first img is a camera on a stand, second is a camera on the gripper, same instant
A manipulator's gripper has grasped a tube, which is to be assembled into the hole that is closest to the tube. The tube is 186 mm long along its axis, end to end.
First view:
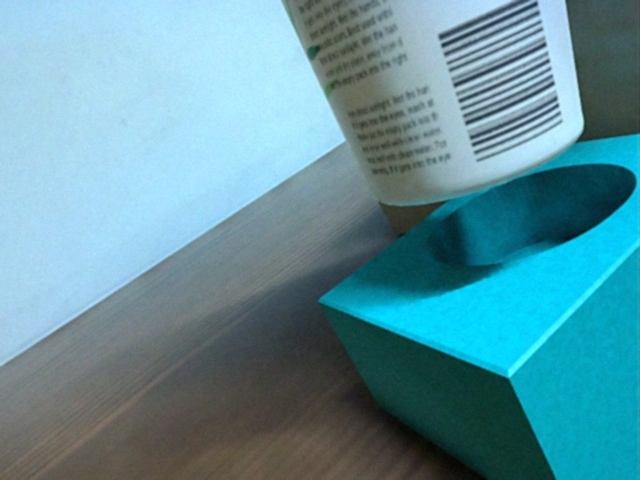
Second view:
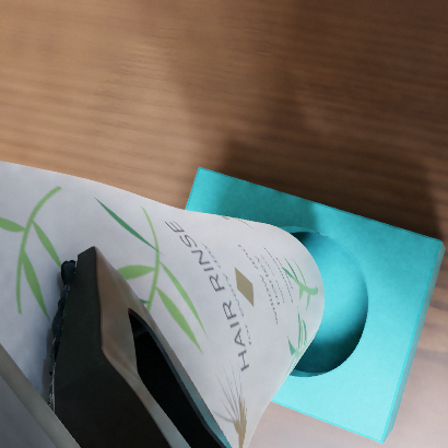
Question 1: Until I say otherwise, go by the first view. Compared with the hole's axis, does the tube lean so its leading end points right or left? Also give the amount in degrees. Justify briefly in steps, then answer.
Leading end at (469, 161)
30 mm back along its center line: (429, 34)
If it were straight, that would be at (417, 40)
The difference has a component of 13.4 px right
At about 4.91 px/mm, that's 13.4 / 4.91 = 2.7 mm
Its back end leans asin(2.7 / 30) = 5° that way, so its leading end points left
Answer: left, 5 degrees
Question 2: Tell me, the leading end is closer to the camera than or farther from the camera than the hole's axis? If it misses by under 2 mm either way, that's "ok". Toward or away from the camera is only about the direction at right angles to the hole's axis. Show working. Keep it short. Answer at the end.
Leading end at (469, 161), hole at (519, 211)
Gap along the axis ≈ 20.6 mm
Pushed straight in, it lands at (500, 234)
Its miss has a component of 14.9 px closer to the camera
Scale that way ≈ 1.6 px/mm
Offset = 14.9 / 1.6 = 9.3 mm
Answer: closer
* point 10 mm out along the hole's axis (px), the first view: (506, 178)
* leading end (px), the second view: (251, 296)
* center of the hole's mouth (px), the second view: (296, 300)
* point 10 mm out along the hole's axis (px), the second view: (291, 300)
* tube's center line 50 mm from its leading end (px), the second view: (219, 307)
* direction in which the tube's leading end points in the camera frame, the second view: [0.22, 0.12, 0.97]
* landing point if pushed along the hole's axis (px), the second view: (265, 297)
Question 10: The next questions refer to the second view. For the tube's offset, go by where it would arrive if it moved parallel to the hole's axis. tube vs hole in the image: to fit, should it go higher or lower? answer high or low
low
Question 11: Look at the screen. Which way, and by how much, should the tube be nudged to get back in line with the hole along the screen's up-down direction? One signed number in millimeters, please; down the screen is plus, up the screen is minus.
+1.2 mm
